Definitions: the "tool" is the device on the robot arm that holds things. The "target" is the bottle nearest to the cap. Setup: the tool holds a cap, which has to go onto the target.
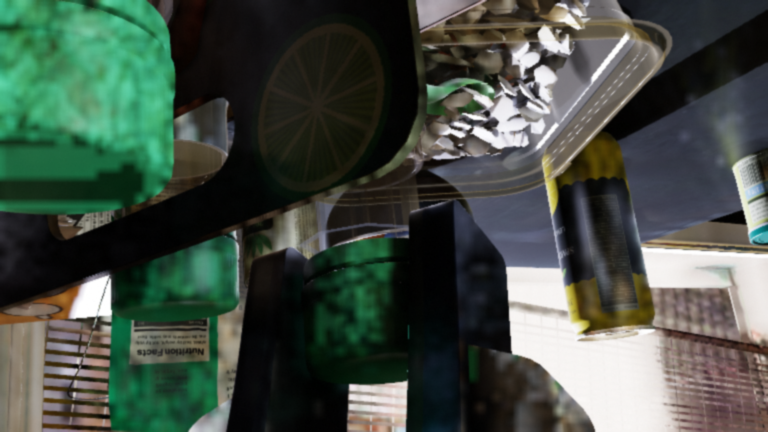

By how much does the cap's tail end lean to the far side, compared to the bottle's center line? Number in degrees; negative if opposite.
-7

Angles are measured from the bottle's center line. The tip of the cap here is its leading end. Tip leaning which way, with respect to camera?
Away from the camera.

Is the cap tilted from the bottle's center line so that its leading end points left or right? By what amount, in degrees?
Right, 1 deg

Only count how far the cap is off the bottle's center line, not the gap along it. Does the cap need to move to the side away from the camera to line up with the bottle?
No
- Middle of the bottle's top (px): (360, 241)
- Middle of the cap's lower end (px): (377, 265)
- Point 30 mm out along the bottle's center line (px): (378, 427)
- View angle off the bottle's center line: 75 deg
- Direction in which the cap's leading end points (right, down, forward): [-0.08, -0.91, 0.40]
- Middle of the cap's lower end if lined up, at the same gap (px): (362, 264)
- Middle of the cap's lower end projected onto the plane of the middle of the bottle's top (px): (375, 242)
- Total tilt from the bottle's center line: 7 deg
